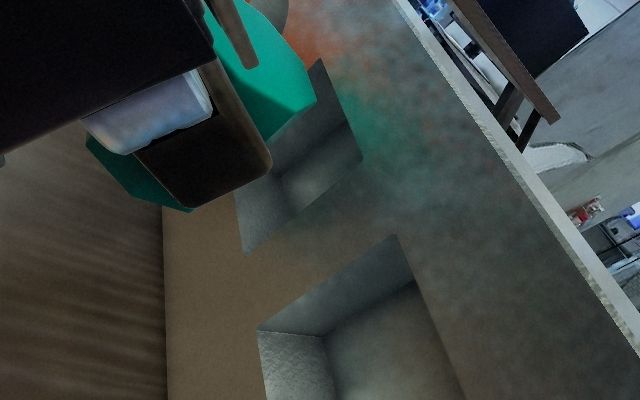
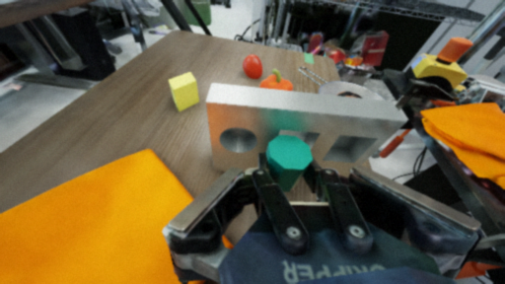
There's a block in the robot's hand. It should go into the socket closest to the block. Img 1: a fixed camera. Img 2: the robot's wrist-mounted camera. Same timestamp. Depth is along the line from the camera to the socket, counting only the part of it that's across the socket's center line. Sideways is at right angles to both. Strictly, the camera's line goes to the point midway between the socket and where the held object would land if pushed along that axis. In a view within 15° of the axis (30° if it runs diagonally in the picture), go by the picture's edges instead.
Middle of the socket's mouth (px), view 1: [282, 156]
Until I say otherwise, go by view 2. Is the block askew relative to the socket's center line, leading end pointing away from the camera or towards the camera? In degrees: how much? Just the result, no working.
0.2 deg away
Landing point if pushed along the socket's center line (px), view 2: [282, 147]
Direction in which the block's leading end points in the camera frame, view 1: [0.67, 0.28, 0.69]
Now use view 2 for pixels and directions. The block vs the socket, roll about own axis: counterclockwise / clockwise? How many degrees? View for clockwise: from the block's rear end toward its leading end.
1.2 deg clockwise
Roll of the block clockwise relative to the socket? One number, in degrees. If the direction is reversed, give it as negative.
+1.2
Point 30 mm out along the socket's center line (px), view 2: [298, 171]
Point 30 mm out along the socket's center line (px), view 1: [176, 104]
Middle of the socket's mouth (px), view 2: [294, 145]
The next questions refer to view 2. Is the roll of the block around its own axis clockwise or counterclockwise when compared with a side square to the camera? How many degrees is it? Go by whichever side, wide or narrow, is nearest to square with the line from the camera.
19.3 deg clockwise
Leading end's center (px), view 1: [259, 131]
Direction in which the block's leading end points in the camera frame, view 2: [0.00, -0.75, 0.66]
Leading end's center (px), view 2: [282, 148]
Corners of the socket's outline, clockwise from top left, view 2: [280, 129], [320, 133], [305, 159], [271, 156]
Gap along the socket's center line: 2 mm
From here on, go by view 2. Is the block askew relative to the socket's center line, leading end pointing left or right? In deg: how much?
1.5 deg left
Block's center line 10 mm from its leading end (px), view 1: [230, 115]
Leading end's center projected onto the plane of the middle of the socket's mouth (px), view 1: [266, 134]
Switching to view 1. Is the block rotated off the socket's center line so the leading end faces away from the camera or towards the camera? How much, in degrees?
1.5 deg away
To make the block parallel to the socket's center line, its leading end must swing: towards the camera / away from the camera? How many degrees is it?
1.5 deg towards
